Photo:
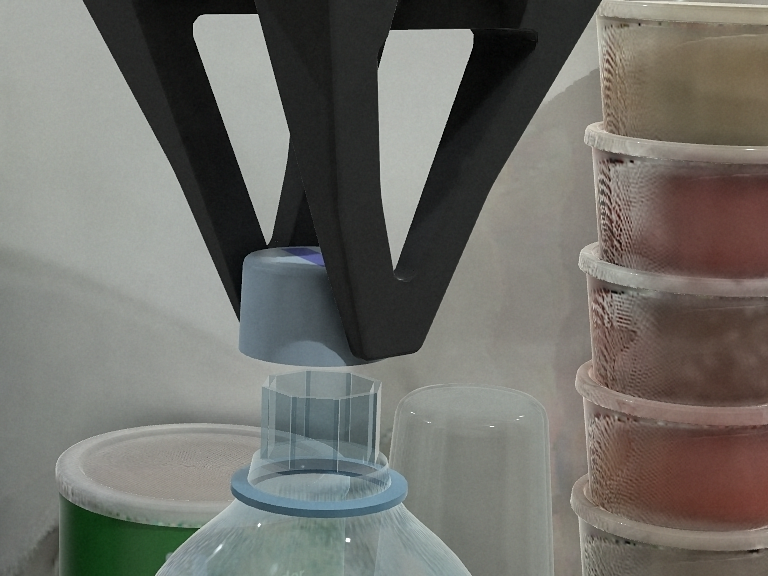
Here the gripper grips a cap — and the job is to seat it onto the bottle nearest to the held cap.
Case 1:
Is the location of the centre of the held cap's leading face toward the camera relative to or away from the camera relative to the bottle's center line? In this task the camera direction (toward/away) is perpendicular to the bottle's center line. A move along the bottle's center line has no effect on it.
away

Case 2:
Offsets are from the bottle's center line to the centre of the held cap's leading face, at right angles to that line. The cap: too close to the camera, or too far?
Too far

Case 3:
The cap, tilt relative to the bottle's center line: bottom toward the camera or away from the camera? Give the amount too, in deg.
toward, 1 degree
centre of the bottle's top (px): (322, 383)
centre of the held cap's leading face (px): (315, 349)
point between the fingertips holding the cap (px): (329, 340)
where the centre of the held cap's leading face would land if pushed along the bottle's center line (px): (314, 377)
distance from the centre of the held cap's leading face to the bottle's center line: 4.4 mm
